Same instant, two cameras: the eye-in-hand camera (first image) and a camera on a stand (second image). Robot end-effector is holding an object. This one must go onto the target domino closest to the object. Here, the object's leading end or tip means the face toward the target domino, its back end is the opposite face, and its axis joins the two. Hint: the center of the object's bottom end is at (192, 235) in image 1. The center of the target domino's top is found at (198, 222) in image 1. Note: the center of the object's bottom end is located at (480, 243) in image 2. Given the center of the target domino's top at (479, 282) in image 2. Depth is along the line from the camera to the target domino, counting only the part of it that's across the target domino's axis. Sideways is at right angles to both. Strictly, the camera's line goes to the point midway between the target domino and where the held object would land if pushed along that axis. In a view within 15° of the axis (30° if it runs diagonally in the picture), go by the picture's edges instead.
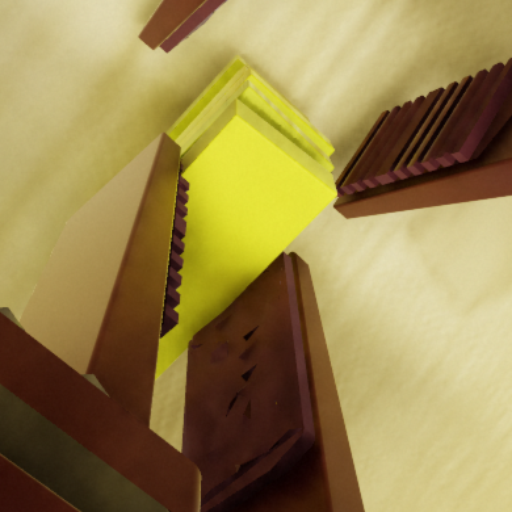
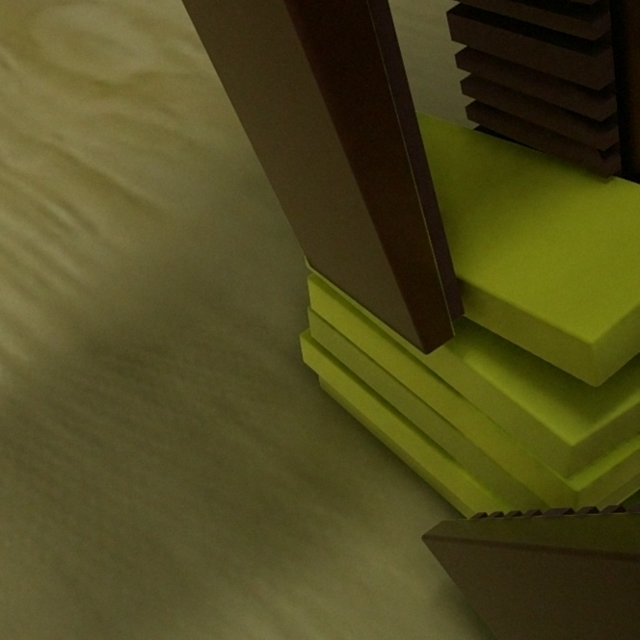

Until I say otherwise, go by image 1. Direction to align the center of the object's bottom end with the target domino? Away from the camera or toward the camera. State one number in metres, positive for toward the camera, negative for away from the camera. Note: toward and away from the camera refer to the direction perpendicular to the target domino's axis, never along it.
0.0002
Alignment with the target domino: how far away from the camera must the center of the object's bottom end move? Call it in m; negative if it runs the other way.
-0.0002
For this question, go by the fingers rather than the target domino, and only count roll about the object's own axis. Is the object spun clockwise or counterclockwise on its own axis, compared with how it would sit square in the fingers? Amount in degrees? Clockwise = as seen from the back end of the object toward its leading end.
Counterclockwise, 6 deg
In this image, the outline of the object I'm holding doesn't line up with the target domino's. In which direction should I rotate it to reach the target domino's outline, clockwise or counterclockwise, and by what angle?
Clockwise, 4°.
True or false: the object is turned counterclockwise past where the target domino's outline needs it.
True
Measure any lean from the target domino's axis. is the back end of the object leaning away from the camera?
yes
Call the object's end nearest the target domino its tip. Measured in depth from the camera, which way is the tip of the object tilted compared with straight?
Toward the camera
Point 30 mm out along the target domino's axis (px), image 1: (195, 292)
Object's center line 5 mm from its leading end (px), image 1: (191, 251)
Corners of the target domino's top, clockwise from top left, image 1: (248, 84), (337, 168), (151, 351), (61, 275)
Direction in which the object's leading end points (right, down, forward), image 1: [-0.02, -0.39, 0.92]
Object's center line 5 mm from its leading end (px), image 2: (474, 213)
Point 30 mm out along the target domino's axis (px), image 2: (491, 90)
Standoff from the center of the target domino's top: 0.0063 m
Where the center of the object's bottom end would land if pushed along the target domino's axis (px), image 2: (478, 277)
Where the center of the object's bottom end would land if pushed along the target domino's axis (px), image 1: (193, 223)
